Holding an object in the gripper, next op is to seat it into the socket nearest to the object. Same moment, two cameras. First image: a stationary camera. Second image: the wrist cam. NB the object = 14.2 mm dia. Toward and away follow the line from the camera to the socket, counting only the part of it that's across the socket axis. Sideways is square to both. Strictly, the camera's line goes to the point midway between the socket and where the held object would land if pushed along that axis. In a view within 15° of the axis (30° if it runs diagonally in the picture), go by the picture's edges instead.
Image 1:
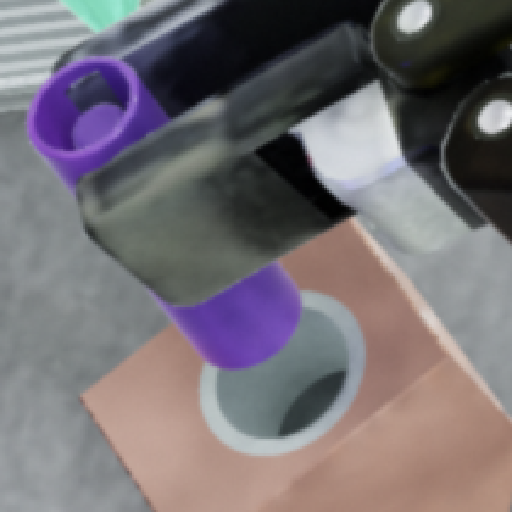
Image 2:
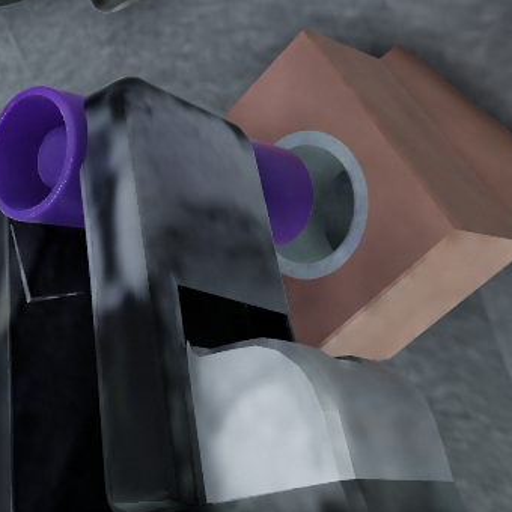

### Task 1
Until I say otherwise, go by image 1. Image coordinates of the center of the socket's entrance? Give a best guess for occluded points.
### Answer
(281, 372)

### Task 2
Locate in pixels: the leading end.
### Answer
(247, 319)

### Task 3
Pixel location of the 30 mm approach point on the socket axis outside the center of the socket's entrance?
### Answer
(169, 259)

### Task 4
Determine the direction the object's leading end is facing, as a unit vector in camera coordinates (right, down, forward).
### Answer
[0.34, 0.47, 0.81]

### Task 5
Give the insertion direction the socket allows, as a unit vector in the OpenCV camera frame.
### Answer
[0.36, 0.39, 0.85]

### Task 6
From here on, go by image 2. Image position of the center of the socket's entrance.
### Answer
(303, 203)

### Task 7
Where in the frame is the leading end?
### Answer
(270, 196)

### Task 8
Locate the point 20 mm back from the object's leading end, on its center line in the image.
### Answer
(180, 179)

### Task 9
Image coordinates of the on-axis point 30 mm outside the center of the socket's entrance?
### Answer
(161, 177)

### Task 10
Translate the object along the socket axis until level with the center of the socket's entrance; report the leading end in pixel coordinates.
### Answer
(314, 204)

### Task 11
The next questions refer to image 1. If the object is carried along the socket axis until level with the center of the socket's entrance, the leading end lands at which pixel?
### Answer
(285, 358)

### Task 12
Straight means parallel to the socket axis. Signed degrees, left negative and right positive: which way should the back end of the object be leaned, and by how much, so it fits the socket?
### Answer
-4.4°

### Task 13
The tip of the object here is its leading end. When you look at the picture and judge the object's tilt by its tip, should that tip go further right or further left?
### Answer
The tip should go further right.

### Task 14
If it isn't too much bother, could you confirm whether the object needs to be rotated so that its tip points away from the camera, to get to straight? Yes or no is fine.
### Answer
Yes

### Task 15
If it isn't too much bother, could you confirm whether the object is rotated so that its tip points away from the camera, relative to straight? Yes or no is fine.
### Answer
No

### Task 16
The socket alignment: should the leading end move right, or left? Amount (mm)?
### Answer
1.5 mm left

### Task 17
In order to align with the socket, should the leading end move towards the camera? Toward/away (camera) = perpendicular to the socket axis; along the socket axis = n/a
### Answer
Yes

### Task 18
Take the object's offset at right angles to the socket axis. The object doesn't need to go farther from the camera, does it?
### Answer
No, it doesn't.

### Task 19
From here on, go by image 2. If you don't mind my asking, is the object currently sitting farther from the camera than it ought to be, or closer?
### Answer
closer

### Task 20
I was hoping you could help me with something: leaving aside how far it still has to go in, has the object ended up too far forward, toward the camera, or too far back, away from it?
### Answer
forward
